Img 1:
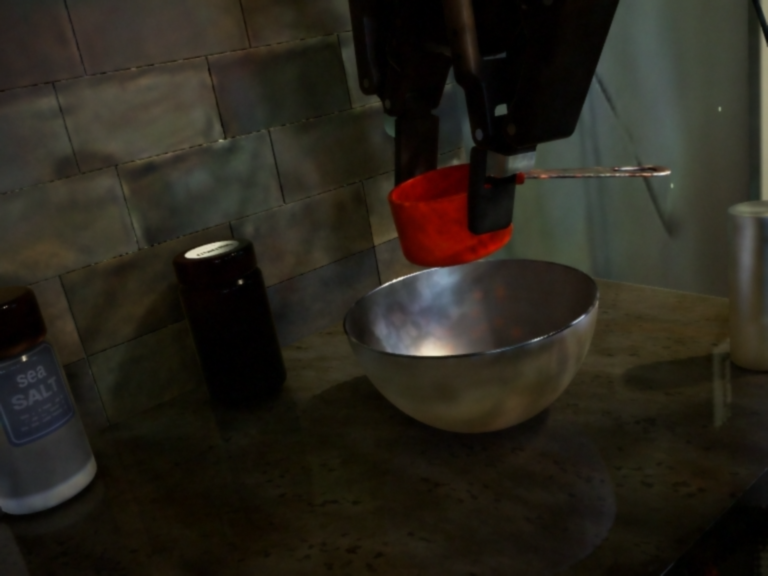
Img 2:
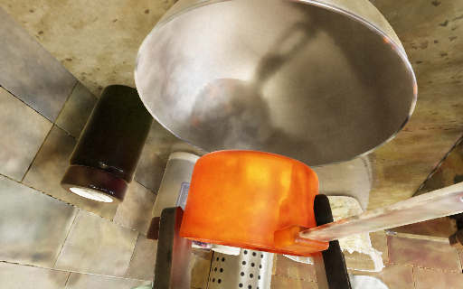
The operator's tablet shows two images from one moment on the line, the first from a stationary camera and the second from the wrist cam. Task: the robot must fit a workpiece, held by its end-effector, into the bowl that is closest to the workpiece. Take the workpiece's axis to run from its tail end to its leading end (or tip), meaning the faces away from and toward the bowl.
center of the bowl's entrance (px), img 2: [263, 115]
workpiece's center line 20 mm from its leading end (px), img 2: [250, 216]
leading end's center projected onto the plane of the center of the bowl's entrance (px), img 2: [263, 116]
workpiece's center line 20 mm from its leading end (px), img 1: [449, 206]
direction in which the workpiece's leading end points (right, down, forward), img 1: [0.26, 0.89, 0.38]
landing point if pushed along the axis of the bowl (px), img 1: [466, 300]
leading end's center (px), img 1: [458, 246]
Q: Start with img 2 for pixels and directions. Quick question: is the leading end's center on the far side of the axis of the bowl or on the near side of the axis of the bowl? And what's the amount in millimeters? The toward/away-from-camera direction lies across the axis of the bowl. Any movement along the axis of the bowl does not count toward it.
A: 0.3 mm to the far side
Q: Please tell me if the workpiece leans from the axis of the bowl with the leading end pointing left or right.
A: left
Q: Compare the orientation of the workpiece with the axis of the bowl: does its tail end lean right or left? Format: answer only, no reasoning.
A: right
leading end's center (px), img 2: [255, 169]
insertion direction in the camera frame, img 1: [0.17, 0.93, 0.32]
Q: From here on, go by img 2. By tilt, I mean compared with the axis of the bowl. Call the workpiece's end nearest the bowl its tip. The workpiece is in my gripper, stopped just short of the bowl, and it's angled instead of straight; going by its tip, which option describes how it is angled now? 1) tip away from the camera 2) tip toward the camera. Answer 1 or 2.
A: 2
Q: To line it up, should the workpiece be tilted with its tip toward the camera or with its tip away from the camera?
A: Tilt it 6° with its tip away from the camera.
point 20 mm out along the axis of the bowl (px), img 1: [461, 261]
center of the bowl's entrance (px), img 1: [467, 300]
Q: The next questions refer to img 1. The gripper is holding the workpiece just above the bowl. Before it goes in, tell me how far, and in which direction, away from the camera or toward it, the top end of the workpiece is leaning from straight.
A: 4 degrees, toward the camera
